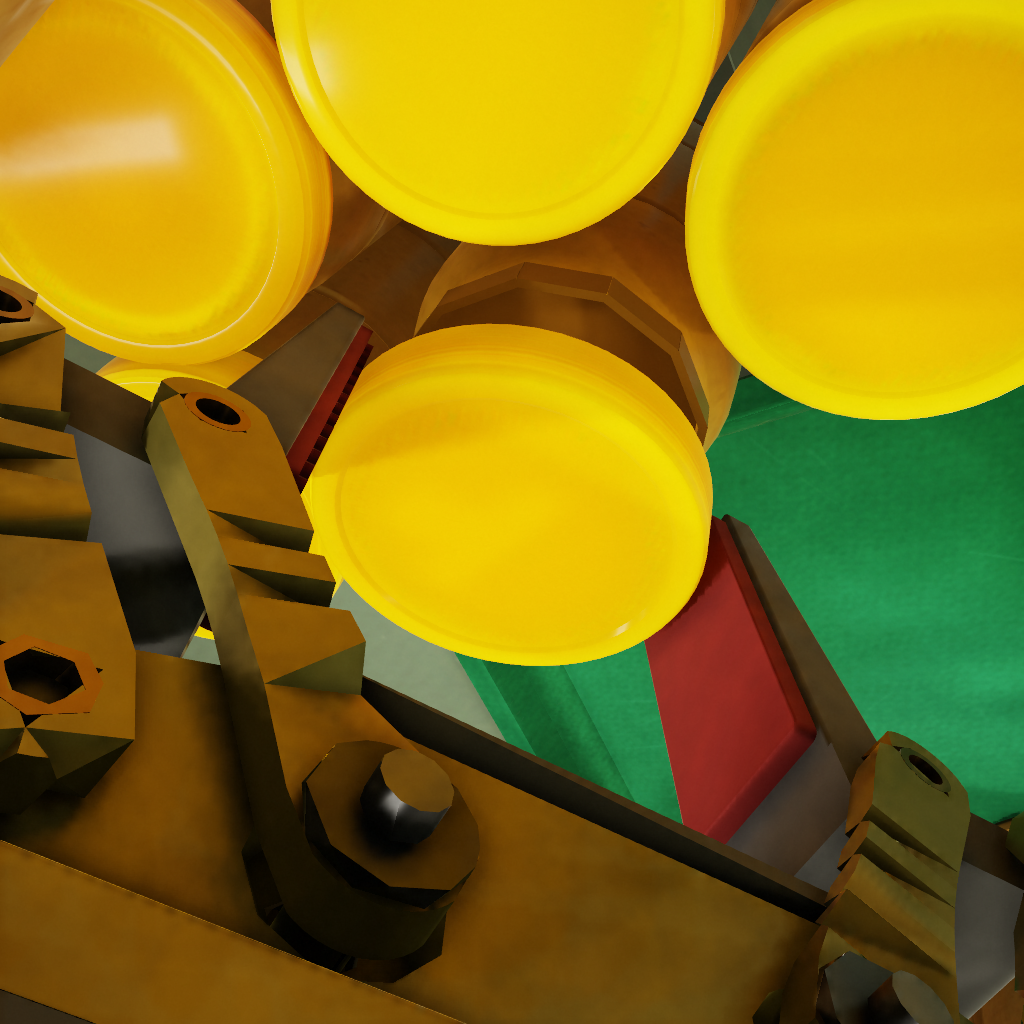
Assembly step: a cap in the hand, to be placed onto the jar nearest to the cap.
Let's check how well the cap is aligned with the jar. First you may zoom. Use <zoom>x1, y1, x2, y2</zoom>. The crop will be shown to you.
<zoom>140, 140, 750, 750</zoom>
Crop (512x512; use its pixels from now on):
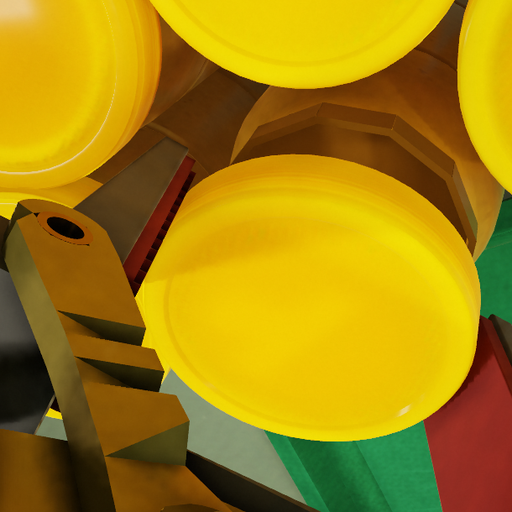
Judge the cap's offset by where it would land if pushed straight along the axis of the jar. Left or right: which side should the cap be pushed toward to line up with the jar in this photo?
right
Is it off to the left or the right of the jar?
left
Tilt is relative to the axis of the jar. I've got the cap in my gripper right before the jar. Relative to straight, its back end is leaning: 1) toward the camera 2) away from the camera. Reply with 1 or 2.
2
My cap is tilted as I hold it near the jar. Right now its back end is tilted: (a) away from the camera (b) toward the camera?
a
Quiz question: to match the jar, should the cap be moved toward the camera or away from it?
Toward it
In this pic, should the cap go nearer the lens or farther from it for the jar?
Nearer
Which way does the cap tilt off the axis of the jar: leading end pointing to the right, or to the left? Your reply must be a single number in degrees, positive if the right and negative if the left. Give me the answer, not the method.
-4
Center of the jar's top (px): (336, 247)
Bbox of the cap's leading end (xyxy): [157, 154, 479, 405]
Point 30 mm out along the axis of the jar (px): (303, 336)
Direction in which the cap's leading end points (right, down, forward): [0.17, -0.67, 0.73]
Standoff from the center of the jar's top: 14.0 mm
